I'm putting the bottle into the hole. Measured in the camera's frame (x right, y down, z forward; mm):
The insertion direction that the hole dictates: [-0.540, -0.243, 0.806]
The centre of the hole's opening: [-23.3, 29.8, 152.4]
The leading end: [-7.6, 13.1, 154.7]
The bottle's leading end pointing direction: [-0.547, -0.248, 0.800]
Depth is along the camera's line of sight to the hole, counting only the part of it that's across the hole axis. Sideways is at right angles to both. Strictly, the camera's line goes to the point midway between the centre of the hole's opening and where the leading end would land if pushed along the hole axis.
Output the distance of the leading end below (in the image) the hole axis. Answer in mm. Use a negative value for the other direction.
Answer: -22.8

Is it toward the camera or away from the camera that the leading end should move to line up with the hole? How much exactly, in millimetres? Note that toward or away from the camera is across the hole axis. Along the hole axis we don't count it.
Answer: toward, 0.8 mm

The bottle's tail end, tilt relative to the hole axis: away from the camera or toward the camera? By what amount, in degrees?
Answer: away, 1°
